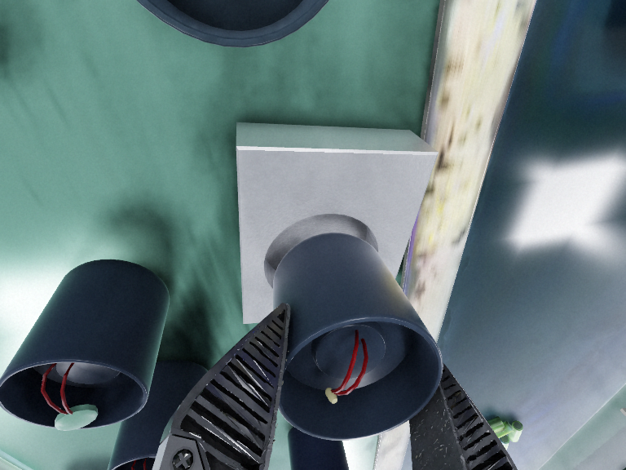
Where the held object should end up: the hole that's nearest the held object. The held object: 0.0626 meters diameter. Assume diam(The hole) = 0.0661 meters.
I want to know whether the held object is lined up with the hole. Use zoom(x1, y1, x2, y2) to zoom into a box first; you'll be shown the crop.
zoom(110, 100, 470, 460)
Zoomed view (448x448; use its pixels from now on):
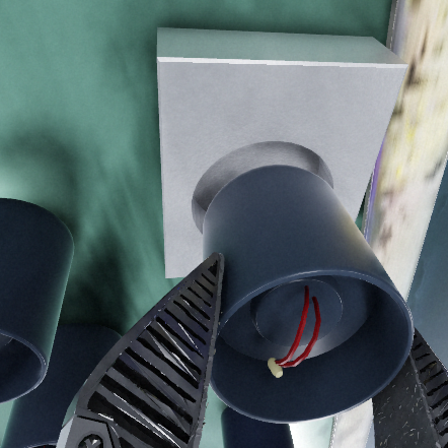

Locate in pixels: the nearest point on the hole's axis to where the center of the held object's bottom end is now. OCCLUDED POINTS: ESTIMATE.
[268, 216]

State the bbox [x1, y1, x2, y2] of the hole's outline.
[191, 141, 333, 252]

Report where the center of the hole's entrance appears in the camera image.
[264, 202]

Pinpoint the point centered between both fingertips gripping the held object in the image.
[304, 267]

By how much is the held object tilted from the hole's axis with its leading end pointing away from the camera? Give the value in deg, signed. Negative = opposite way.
12

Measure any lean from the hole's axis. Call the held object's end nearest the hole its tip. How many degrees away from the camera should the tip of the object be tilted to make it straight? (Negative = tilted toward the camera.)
-12°

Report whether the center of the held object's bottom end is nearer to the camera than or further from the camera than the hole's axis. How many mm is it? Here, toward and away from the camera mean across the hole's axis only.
further, 6.5 mm

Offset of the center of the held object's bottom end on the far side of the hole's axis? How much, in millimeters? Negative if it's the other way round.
6.5

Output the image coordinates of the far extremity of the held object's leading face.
[288, 277]

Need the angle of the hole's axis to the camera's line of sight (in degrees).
43°

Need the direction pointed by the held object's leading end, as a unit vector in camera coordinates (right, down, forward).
[-0.12, -0.42, 0.90]

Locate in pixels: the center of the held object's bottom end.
[272, 226]

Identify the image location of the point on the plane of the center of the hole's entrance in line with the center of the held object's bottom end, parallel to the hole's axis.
[268, 211]
